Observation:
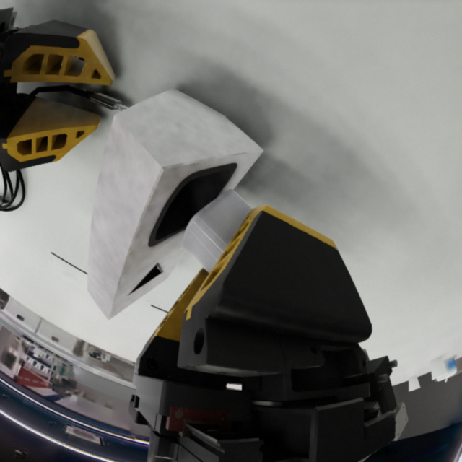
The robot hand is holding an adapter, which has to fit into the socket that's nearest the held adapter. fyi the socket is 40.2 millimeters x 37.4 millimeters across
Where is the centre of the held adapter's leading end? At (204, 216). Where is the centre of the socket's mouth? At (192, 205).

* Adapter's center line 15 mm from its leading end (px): (224, 237)
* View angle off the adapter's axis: 78°
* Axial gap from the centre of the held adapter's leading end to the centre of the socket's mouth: 4 mm
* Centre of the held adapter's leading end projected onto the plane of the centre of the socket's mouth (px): (199, 211)
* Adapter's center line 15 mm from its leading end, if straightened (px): (223, 237)
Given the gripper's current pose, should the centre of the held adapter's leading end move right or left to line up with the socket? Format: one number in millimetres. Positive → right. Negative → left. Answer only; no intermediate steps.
0
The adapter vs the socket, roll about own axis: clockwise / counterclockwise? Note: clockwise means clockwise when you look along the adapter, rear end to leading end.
Counterclockwise
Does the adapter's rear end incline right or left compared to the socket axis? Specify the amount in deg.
Right, 2°
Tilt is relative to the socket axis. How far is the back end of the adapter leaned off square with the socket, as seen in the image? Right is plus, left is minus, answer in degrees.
2°
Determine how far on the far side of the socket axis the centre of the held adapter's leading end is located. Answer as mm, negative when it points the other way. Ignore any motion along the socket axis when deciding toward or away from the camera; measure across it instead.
+16
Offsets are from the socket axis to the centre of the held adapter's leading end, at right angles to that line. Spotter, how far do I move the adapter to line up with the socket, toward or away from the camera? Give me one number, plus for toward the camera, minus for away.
+16 mm
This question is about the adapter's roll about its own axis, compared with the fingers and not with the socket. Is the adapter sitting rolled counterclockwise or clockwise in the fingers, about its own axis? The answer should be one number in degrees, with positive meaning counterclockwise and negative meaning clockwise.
+15
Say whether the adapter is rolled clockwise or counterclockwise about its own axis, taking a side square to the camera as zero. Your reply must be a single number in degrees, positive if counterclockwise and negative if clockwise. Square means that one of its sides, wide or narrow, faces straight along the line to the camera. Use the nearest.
-29
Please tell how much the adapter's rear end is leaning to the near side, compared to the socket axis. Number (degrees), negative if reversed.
-2
